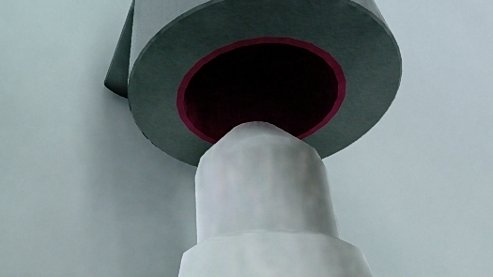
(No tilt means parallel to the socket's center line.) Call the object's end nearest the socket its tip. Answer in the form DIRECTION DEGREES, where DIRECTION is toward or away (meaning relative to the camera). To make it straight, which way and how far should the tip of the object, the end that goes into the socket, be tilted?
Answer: away 11
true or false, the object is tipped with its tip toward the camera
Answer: true
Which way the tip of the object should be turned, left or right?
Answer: It should be turned to the left.
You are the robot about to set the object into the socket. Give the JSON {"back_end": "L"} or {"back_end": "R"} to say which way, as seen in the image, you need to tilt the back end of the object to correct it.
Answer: {"back_end": "R"}
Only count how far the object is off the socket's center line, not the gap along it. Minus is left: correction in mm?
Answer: 2 mm
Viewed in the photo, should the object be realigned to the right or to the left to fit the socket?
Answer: Right
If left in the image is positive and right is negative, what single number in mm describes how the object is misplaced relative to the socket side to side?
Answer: +2 mm
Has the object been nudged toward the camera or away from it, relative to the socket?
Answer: Toward it
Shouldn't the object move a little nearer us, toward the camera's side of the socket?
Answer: No
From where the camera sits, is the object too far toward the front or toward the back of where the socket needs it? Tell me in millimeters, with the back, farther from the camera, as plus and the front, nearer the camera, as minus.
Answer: -3 mm
